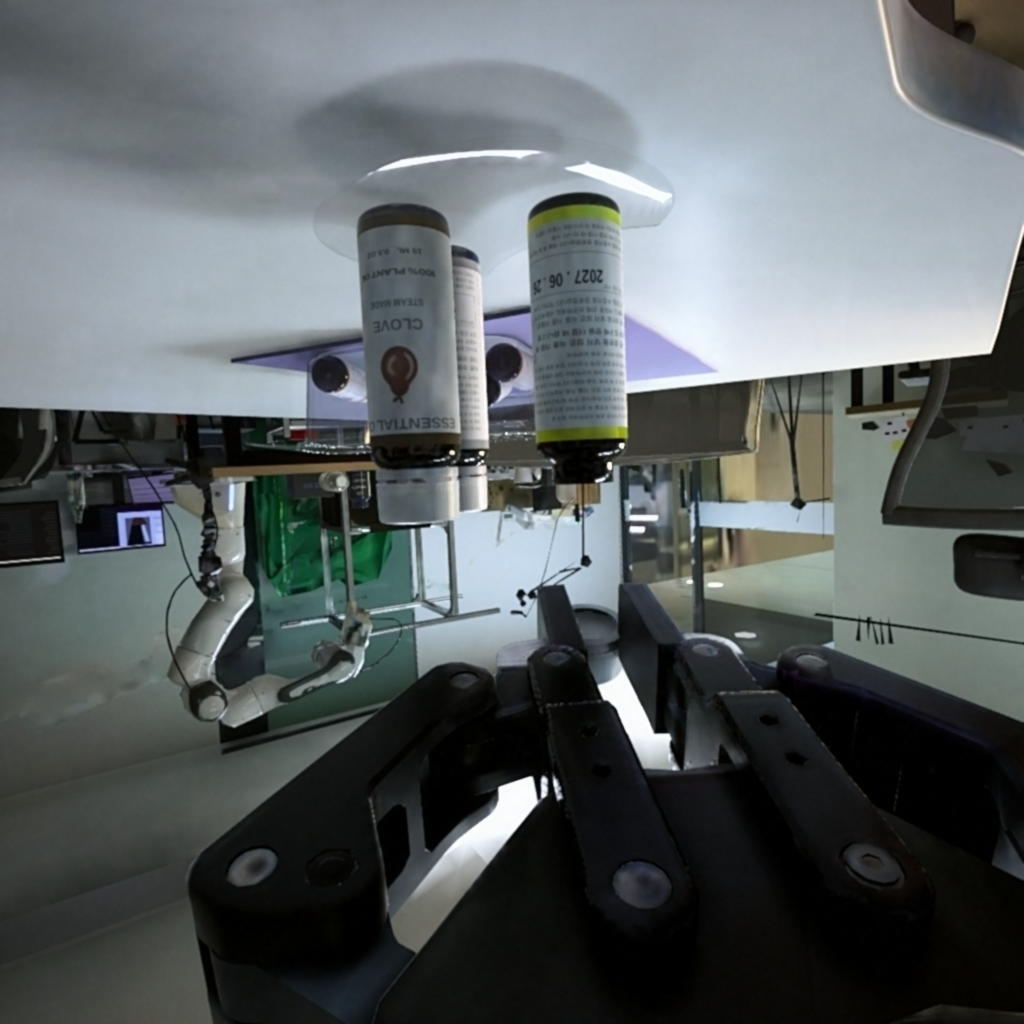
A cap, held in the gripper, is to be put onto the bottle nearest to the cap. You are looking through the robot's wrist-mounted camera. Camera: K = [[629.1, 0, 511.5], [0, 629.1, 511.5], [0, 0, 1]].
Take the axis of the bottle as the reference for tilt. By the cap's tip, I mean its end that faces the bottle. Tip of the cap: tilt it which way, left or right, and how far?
4° to the left

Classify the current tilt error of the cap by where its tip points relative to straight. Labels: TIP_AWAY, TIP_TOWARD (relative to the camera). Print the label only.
TIP_TOWARD

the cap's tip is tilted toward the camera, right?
yes

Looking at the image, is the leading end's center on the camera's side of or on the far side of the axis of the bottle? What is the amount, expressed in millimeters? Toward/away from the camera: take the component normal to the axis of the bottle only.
Hard to tell from this view: probably between 17 mm to the camera's side and 12 mm to the far side. I'd look again from closer, or from another side.
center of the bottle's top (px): (583, 482)
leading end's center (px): (587, 622)
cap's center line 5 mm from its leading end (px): (586, 637)
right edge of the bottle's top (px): (614, 481)
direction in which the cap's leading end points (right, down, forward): [-0.01, -0.93, -0.37]
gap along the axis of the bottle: 39 mm
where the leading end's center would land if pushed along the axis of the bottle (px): (582, 482)
